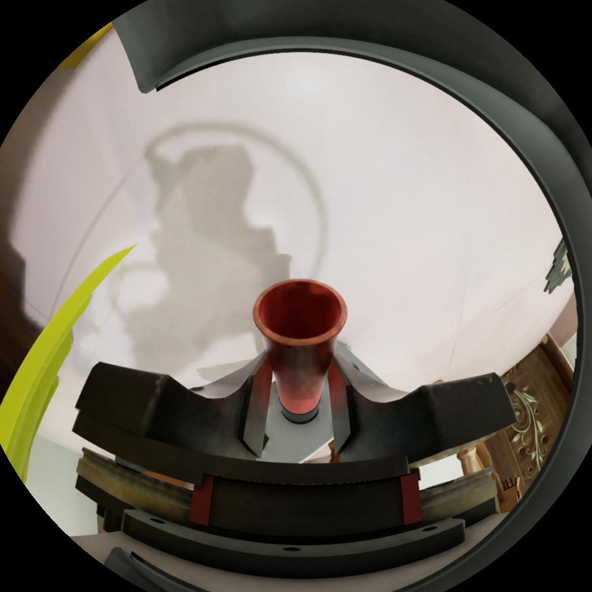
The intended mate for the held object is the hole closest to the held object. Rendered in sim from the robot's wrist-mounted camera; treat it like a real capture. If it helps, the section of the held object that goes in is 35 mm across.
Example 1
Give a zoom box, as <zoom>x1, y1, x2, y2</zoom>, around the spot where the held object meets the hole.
<zoom>240, 320, 370, 450</zoom>
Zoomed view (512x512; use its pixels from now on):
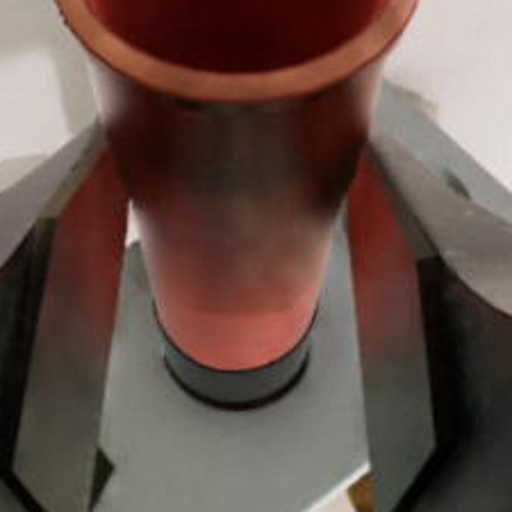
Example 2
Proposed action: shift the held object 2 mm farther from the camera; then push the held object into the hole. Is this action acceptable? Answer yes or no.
Yes. It's already straight, so go ahead.
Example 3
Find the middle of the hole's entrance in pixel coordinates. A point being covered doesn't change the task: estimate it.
(236, 340)
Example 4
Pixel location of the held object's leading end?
(235, 334)
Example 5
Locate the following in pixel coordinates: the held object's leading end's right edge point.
(308, 335)
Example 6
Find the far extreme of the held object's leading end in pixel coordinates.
(238, 269)
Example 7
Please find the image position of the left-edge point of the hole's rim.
(161, 337)
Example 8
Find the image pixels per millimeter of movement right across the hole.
4.0
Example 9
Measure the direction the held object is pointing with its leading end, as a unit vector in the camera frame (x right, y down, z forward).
[0.01, 0.75, 0.66]
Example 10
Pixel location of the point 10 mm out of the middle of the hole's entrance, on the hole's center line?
(237, 327)
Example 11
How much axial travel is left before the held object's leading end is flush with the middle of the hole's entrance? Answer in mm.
10 mm
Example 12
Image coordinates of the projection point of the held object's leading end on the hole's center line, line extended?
(237, 327)
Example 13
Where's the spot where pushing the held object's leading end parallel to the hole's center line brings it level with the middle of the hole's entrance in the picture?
(234, 347)
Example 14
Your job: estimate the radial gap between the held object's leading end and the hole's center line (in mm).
2
